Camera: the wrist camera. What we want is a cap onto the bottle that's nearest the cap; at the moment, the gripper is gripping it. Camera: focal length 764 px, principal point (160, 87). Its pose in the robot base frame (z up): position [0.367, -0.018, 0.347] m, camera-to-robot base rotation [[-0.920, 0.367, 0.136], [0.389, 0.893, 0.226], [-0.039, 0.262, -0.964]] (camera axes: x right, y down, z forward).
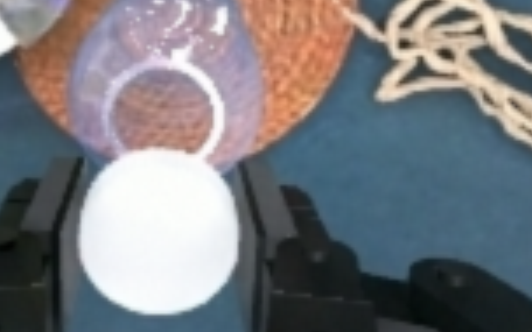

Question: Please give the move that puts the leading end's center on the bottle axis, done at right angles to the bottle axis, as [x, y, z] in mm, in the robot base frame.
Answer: [-3.2, -9.4, 0.0]

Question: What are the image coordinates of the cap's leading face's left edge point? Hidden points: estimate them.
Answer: (81, 213)

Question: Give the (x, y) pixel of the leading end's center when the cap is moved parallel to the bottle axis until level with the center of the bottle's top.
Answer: (165, 155)

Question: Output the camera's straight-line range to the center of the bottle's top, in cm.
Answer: 19.0 cm

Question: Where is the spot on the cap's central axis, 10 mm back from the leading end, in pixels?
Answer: (158, 242)

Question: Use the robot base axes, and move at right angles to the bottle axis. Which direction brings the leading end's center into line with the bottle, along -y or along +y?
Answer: -y

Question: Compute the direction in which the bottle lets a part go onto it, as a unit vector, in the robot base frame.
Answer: [0.00, 0.00, -1.00]

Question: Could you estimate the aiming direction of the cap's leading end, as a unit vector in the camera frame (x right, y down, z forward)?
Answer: [0.01, -0.26, 0.97]

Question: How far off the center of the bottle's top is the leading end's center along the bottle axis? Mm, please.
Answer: Can't tell exactly from this far: about 22 to 42 mm. A closer look would help.

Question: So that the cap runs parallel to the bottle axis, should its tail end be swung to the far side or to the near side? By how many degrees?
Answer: Far side, 0.5°

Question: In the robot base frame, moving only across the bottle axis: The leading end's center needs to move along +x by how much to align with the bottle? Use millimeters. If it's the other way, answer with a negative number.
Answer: -3.2

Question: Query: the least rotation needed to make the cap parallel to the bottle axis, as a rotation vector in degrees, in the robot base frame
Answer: [0, 2, 0]

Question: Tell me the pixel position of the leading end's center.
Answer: (159, 220)

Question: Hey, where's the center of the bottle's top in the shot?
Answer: (162, 117)

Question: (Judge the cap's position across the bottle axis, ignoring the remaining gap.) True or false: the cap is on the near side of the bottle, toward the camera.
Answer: False

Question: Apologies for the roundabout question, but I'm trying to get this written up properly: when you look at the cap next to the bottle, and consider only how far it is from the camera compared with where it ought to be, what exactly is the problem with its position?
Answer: It's too far from the camera
